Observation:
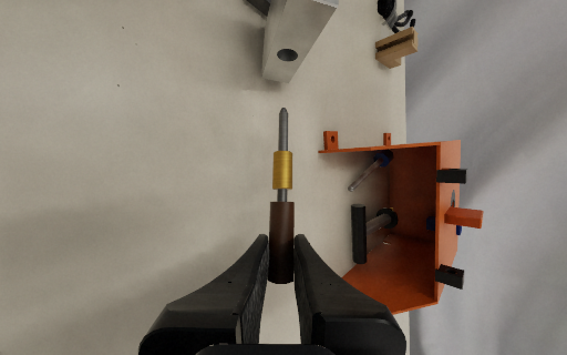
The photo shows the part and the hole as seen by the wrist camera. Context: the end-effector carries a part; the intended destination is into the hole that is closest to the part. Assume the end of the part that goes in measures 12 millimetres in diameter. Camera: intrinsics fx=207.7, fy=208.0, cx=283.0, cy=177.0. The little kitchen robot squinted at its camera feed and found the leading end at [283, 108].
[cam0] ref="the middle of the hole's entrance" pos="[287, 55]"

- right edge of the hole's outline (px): [297, 56]
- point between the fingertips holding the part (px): [280, 248]
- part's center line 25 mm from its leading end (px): [283, 146]
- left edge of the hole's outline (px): [276, 54]
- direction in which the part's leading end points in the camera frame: [0.02, -0.99, 0.16]
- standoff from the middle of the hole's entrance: 34.1 mm
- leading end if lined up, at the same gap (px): [283, 108]
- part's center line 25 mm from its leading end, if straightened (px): [280, 147]
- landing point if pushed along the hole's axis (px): [287, 55]

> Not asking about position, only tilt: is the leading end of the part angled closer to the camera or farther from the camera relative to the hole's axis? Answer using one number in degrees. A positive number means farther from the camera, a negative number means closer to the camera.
8

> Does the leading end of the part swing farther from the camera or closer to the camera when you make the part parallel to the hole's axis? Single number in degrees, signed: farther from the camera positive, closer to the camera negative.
-8
